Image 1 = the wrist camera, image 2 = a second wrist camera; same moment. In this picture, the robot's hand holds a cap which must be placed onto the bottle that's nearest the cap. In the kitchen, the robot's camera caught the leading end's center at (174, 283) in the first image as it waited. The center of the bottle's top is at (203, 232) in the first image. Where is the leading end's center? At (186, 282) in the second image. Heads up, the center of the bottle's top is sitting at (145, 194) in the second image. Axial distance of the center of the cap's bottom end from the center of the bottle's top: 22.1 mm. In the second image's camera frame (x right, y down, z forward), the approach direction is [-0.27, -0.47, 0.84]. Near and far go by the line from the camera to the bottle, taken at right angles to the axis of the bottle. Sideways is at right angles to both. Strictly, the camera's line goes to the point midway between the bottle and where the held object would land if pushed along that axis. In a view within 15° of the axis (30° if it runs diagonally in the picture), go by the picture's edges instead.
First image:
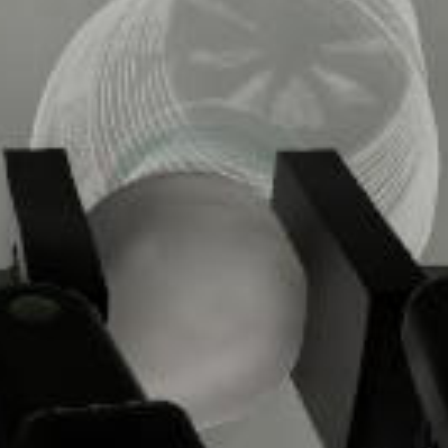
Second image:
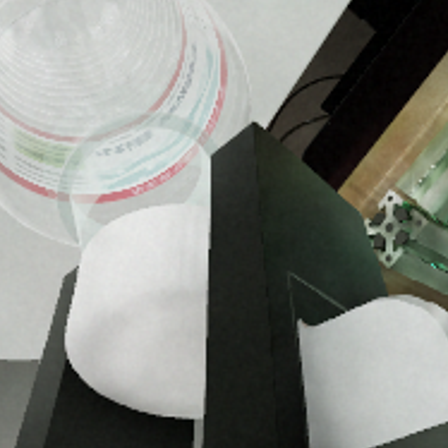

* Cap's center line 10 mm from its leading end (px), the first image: (190, 324)
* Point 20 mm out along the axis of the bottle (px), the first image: (182, 279)
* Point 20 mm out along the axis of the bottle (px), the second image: (178, 275)
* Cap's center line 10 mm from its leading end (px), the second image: (182, 354)
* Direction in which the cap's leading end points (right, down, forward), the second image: [0.05, -0.61, 0.79]
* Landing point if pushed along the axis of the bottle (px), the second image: (148, 191)
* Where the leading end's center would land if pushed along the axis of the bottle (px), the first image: (198, 231)
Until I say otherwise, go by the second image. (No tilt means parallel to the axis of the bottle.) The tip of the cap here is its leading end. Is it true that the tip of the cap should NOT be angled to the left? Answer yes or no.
no
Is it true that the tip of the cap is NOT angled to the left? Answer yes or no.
yes
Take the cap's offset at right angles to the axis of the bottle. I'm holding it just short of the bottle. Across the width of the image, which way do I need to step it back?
To the left.
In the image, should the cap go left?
Yes
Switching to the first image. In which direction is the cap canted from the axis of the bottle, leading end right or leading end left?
Left
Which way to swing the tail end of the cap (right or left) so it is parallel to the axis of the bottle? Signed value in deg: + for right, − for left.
-21
